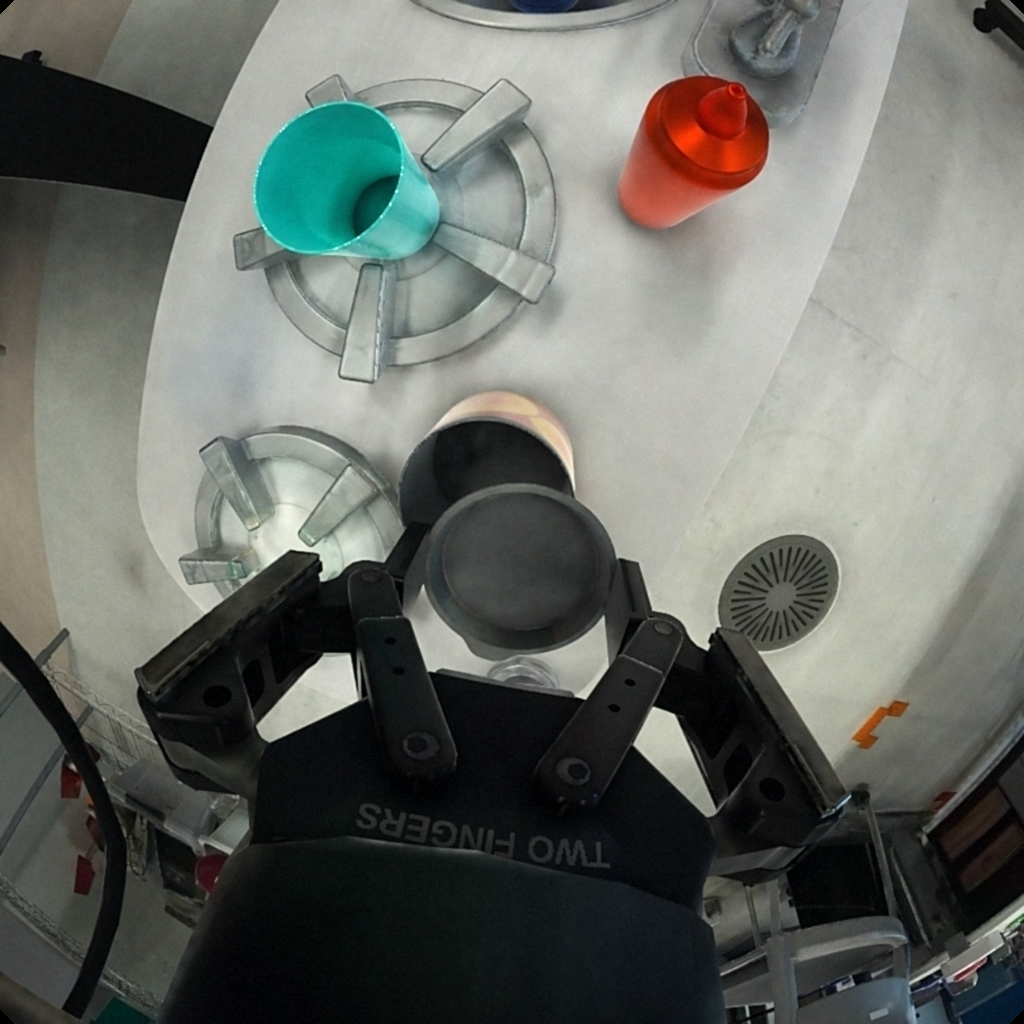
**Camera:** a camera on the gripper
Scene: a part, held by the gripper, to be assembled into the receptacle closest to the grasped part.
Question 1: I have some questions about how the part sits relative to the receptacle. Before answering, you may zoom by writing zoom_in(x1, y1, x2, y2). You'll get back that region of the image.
zoom_in(280, 320, 720, 760)
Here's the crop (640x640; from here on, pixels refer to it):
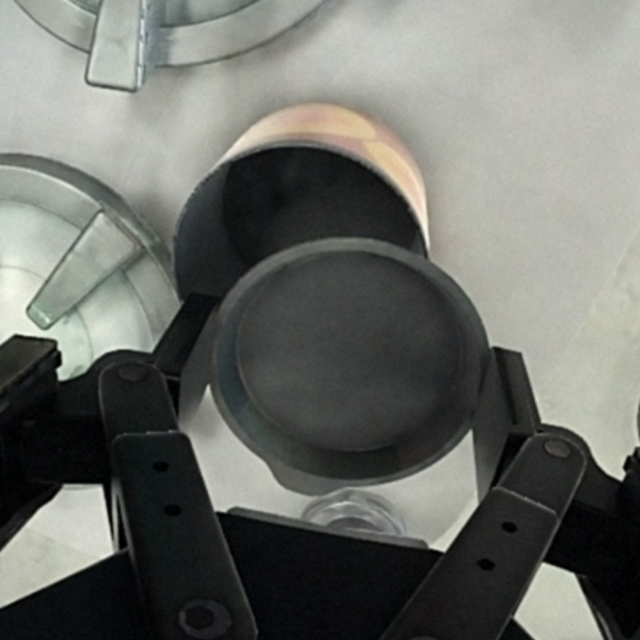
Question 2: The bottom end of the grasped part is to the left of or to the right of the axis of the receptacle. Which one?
Right
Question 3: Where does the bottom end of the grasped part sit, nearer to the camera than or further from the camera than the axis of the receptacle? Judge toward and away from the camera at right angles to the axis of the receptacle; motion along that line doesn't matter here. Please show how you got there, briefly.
Leading end at (349, 356), receptacle at (297, 271)
Gap along the axis ≈ 5.7 mm
Pushed straight in, it lands at (350, 345)
Its miss has a component of 60.7 px further from the camera
Scale that way ≈ 3.74 px/mm
Offset = 60.7 / 3.74 = 16.2 mm
=> Further
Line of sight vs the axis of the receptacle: 23°
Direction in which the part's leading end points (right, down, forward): [0.06, -0.38, 0.92]
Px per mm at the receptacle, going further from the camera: 3.9
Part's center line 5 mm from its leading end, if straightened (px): (347, 366)
